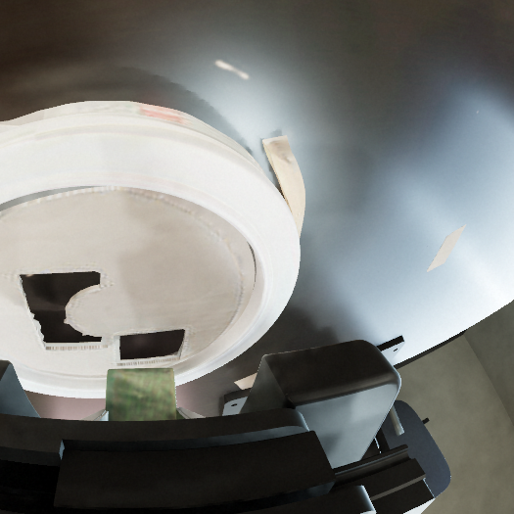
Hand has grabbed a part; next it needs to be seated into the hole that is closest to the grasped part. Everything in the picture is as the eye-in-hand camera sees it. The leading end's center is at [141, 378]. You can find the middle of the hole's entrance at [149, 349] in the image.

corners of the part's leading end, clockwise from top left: [106, 367], [174, 366], [171, 386], [112, 387]
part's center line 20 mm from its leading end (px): [141, 417]

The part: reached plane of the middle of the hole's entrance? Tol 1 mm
no
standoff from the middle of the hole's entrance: 22.2 mm
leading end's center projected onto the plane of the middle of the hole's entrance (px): [136, 339]
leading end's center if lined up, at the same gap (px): [155, 386]

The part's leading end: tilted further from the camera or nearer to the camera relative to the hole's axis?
nearer

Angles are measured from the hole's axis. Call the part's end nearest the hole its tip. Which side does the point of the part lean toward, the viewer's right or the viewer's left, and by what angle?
The viewer's right, 6.0°

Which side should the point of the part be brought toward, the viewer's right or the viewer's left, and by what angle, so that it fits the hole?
The viewer's left, 6.0°

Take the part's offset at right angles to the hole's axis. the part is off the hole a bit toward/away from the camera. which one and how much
toward, 12.3 mm

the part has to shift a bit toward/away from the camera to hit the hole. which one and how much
away, 12.3 mm
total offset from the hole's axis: 13.8 mm
